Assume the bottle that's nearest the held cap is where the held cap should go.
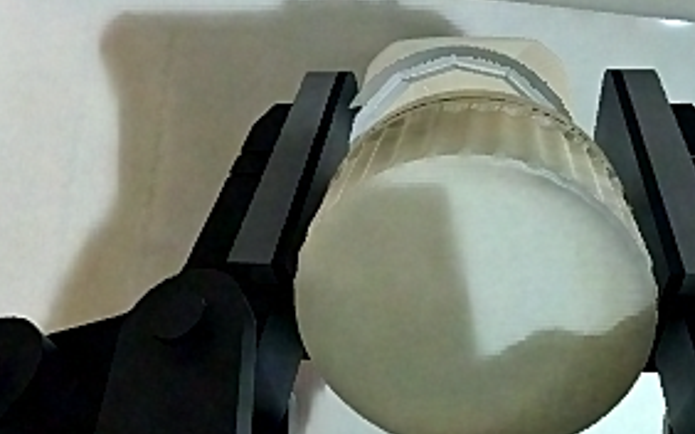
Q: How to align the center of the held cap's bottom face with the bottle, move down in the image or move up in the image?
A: up
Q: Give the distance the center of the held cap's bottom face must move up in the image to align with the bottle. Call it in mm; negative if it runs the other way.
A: 7
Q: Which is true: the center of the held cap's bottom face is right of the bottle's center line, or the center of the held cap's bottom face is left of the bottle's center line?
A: right
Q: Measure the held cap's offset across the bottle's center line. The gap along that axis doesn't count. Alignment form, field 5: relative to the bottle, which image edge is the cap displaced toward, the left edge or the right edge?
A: Right edge
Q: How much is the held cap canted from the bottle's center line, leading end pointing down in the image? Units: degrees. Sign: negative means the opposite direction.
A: -18.0
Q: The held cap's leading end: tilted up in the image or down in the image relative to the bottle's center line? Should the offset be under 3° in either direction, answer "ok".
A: up
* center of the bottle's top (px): (457, 171)
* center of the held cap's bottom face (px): (475, 228)
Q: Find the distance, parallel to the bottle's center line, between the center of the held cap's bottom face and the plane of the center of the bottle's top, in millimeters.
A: Unclear from nearly end-on: probably 0 to 11 mm. A side view would settle it.
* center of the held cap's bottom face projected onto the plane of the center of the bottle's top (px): (475, 217)
